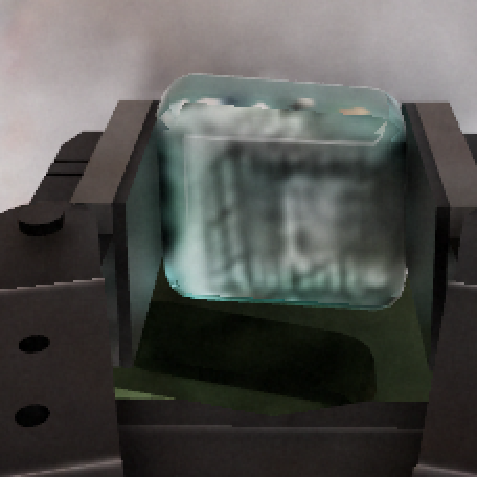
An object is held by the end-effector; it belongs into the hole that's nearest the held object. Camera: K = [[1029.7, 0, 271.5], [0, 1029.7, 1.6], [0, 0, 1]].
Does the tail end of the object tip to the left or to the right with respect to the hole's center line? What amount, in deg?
left, 7°
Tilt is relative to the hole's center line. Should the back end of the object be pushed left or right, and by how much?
Right, 7°
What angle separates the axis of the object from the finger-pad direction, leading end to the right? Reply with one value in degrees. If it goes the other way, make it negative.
-3
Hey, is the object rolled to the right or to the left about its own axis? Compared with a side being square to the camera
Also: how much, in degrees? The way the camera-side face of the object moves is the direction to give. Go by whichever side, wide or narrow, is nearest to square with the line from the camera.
right, 1°
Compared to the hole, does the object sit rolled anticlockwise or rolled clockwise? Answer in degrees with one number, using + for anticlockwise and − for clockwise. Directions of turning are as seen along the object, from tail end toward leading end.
1
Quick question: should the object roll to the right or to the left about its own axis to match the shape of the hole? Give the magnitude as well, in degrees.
left, 1°
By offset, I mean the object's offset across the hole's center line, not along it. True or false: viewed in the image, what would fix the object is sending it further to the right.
False
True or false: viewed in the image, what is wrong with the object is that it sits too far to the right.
True
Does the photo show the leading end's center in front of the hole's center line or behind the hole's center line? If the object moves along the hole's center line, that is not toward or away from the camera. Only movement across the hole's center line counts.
behind
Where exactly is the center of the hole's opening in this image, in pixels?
(249, 350)
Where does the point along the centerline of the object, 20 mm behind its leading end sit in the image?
(291, 165)
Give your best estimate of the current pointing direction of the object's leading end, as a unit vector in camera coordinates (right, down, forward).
[-0.06, 0.96, 0.26]
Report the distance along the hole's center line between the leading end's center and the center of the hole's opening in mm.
7 mm
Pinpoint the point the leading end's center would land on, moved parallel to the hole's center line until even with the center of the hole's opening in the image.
(275, 325)
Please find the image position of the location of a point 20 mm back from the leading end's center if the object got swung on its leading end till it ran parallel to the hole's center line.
(307, 167)
